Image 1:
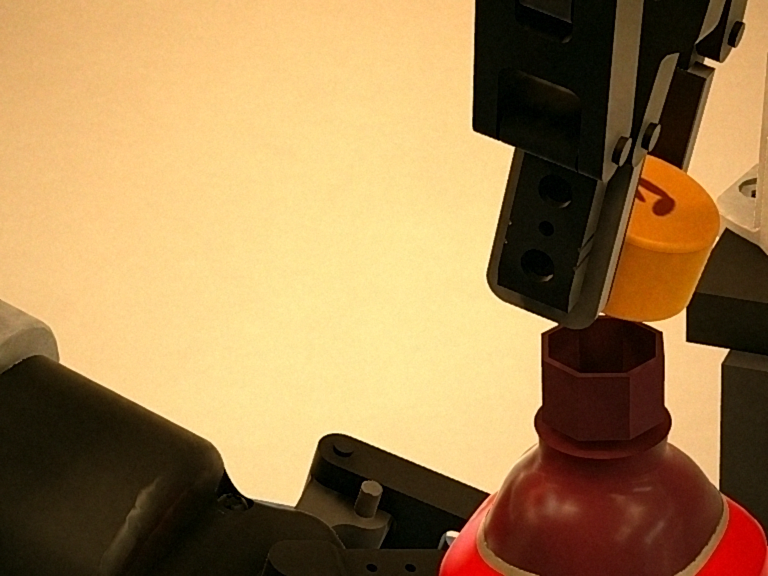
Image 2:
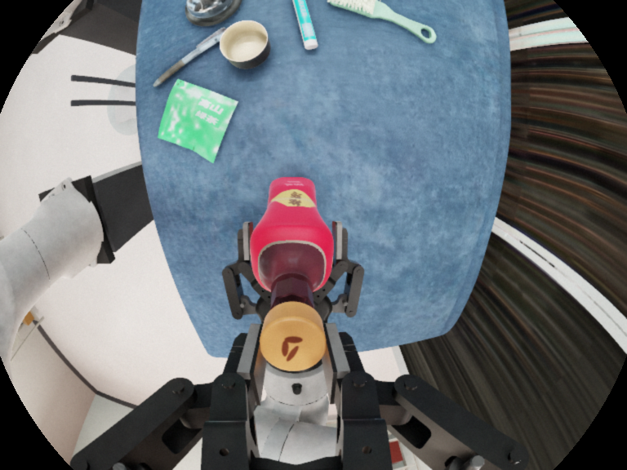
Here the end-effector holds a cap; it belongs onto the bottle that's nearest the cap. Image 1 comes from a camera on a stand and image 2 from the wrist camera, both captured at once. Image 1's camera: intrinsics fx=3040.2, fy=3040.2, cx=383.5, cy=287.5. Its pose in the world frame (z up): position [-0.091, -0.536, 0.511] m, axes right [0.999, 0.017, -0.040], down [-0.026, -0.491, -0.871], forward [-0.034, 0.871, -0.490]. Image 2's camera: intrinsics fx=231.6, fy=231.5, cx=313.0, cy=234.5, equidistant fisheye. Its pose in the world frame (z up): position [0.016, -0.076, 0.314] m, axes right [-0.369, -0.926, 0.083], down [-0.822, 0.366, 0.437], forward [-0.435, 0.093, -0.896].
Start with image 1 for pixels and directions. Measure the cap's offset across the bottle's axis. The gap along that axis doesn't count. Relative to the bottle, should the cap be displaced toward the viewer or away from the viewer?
Away from the viewer
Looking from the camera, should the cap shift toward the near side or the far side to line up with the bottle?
Far side
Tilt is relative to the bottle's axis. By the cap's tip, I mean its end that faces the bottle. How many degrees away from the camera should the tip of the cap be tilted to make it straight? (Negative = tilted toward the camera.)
-6.5°
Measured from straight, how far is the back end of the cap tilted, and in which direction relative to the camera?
6.5°, toward the camera
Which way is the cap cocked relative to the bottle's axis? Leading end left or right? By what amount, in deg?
19.5° left
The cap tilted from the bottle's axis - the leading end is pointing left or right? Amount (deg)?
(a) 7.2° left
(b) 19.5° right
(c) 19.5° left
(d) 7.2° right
c
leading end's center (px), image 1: (613, 270)
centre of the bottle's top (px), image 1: (602, 345)
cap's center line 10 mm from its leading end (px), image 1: (631, 228)
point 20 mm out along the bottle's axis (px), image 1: (602, 252)
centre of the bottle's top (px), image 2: (292, 309)
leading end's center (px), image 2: (293, 328)
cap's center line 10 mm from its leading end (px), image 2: (292, 338)
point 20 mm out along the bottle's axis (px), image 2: (292, 335)
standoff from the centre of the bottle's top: 16.9 mm
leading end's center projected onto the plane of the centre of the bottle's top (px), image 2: (292, 305)
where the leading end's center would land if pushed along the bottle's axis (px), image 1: (614, 348)
